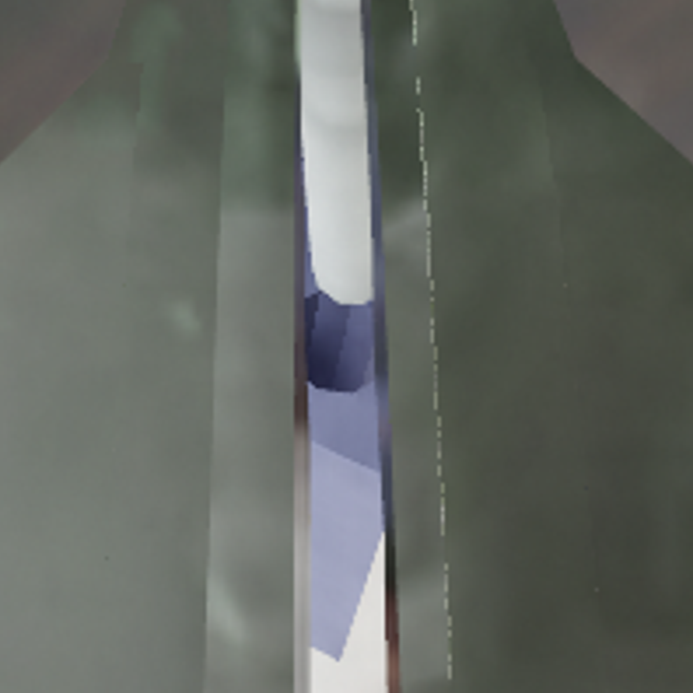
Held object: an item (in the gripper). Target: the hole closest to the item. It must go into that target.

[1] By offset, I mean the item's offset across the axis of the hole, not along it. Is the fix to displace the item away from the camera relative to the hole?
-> No
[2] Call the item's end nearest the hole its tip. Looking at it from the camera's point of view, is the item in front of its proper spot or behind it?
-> behind
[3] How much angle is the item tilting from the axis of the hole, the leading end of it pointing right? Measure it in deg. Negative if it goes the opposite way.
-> +8
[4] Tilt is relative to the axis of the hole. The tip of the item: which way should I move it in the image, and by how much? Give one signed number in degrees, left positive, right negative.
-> 8°
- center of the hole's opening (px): [335, 340]
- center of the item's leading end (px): [351, 272]
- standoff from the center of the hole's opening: 8.2 mm
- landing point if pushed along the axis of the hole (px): [340, 322]
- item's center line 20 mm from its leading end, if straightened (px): [384, 128]
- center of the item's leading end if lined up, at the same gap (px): [347, 290]
